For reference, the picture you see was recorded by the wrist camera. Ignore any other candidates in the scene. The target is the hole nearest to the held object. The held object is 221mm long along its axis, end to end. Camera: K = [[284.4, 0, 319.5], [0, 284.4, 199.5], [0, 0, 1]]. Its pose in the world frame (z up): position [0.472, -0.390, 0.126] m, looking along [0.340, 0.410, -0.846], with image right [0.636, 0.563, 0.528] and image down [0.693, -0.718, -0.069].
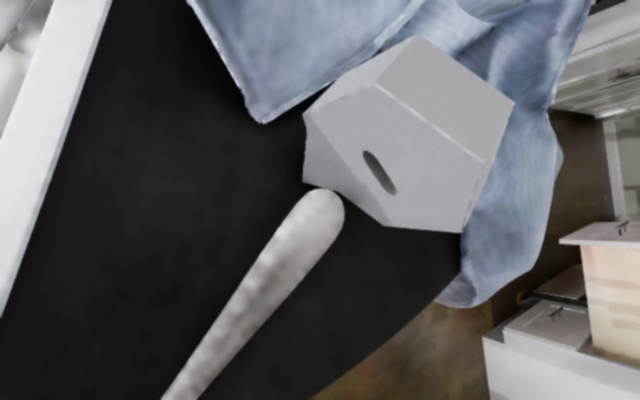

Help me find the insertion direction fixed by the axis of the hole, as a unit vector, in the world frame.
[0.00, 1.00, 0.00]

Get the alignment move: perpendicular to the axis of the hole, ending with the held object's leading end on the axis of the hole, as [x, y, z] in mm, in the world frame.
[3.0, 0.0, 11.8]

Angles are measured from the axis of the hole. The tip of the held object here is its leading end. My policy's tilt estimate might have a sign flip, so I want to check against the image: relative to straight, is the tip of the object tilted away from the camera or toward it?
The tip is tilted toward the camera.

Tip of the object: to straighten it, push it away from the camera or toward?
Away

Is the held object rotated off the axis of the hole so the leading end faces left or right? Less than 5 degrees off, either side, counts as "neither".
neither

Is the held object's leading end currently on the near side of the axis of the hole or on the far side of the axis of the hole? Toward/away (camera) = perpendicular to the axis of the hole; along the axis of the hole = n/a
Far side

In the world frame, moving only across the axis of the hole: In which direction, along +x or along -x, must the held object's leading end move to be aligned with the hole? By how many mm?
+x, 3.0 mm

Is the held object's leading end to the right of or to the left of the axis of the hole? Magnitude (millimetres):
Left, 8.0 mm

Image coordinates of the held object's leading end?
[337, 195]

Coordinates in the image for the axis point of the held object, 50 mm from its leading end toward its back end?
[247, 312]

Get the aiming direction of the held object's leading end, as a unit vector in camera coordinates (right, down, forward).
[0.59, -0.75, 0.29]

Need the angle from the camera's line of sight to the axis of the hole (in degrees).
55 degrees

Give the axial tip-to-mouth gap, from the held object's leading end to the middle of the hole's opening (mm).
12.4 mm

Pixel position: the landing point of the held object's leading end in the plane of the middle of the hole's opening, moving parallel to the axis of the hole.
[354, 172]

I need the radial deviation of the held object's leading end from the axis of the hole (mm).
12.2 mm

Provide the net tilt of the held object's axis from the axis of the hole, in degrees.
7 degrees
